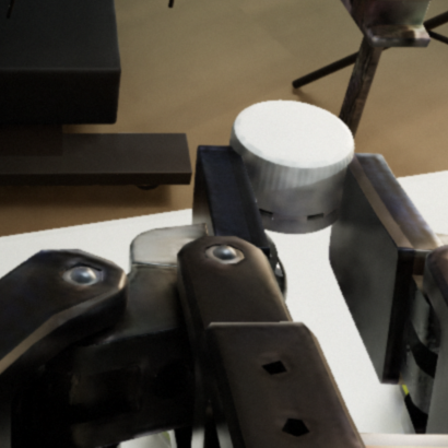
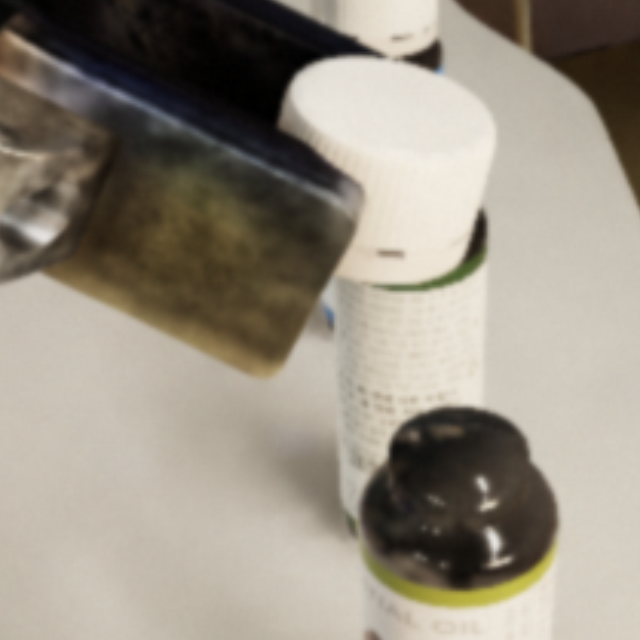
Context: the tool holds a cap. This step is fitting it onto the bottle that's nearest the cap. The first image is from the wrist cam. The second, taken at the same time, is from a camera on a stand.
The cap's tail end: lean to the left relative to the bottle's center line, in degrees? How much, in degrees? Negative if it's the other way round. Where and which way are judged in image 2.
-12
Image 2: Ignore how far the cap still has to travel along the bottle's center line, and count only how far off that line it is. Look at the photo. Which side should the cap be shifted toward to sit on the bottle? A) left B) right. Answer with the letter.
B
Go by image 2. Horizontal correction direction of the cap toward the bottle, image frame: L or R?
R
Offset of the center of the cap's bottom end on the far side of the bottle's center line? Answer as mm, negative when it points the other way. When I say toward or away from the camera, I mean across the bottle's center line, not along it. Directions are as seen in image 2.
-1
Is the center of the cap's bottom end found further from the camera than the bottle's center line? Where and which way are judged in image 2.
No
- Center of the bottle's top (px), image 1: (239, 251)
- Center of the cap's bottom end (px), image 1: (282, 195)
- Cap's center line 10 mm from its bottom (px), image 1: (290, 149)
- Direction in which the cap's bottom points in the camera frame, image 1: [-0.05, 0.86, 0.50]
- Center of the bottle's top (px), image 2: (459, 450)
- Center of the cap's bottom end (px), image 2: (364, 223)
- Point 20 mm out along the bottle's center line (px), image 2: (462, 305)
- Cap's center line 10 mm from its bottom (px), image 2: (385, 138)
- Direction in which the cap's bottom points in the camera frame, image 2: [-0.28, 0.78, 0.56]
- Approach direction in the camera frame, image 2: [-0.07, 0.80, 0.60]
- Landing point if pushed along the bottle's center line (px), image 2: (369, 455)
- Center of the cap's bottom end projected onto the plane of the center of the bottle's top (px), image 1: (254, 293)
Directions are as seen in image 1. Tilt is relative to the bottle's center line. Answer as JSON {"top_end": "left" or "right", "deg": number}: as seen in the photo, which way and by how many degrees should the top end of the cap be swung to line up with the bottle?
{"top_end": "right", "deg": 5}
